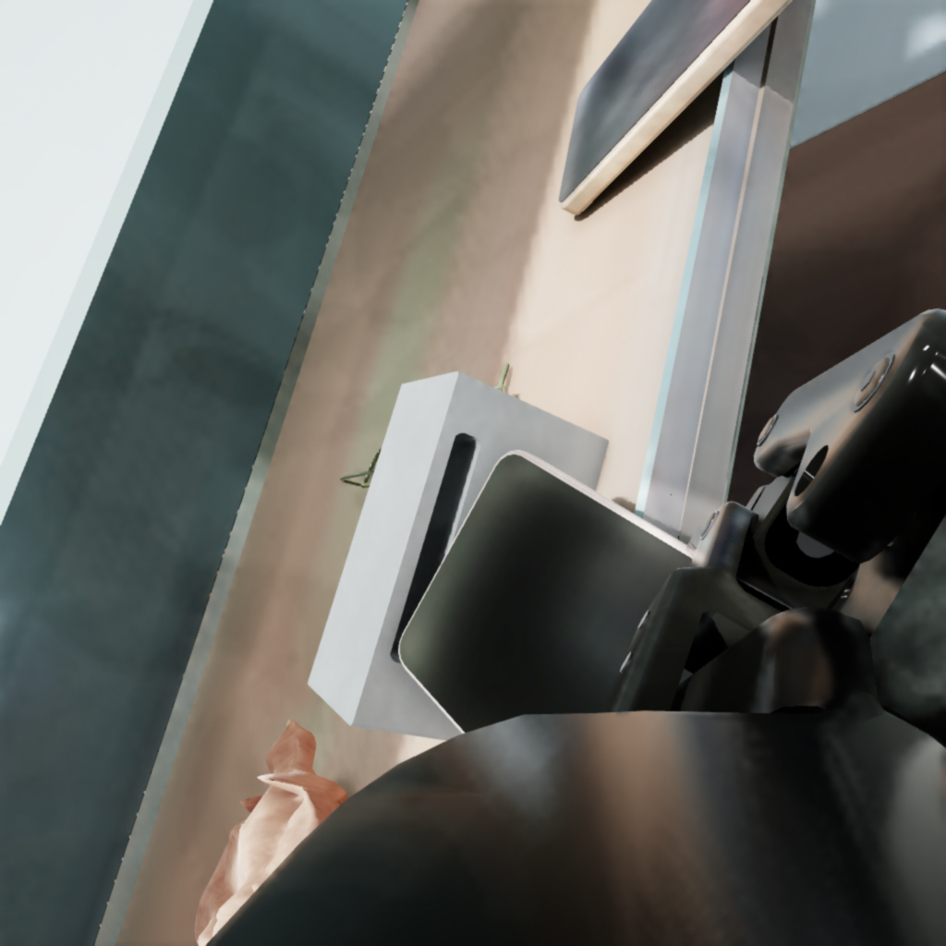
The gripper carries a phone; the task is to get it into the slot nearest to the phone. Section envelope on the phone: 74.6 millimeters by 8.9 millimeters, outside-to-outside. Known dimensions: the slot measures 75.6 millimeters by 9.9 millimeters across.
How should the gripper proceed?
Tilt the phone's rear end 19.2° toward the top of the picture and 17.0° toward the viewer, pivoting on its leading end. Then slide it straight in.

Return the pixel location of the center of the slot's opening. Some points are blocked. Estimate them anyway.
x=436, y=546

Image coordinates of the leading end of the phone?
x=454, y=551

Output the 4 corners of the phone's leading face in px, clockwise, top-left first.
x=499, y=450, x=516, y=458, x=412, y=646, x=393, y=643

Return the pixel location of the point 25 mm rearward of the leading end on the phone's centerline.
x=506, y=594

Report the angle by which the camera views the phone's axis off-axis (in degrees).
49.0

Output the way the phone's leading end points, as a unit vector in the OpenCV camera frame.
[-0.60, -0.40, 0.69]

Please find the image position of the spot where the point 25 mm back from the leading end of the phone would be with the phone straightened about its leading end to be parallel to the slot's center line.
x=497, y=561

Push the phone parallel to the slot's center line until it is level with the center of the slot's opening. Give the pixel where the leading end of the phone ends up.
x=437, y=546

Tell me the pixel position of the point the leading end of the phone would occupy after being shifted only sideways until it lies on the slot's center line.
x=454, y=551

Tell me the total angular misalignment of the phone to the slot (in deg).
25.4
